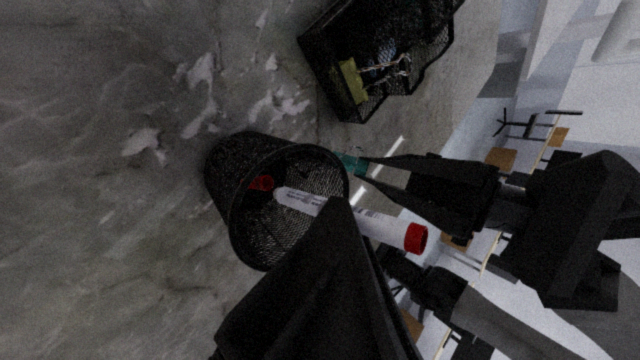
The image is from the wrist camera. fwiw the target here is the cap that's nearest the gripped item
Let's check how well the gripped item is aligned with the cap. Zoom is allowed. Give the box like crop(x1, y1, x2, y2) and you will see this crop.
crop(230, 130, 330, 230)
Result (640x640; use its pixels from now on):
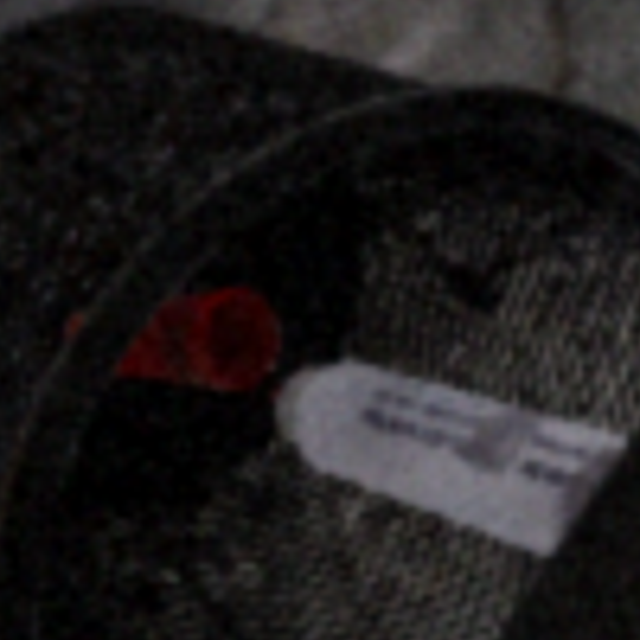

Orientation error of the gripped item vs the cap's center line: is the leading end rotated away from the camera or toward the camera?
away

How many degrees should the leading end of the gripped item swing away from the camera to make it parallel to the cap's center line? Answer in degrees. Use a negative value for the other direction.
-11

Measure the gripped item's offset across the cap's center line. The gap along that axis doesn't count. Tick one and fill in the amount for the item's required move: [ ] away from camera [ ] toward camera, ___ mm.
Away from camera, 4.8 mm

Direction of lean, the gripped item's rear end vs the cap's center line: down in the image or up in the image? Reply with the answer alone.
down

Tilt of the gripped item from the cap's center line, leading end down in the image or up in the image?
up
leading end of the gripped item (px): (272, 394)
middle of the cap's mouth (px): (243, 338)
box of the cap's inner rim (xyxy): [209, 294, 277, 383]
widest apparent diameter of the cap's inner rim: 89 px
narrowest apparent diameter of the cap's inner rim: 68 px
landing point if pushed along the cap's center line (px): (217, 393)
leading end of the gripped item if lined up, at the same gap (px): (299, 337)
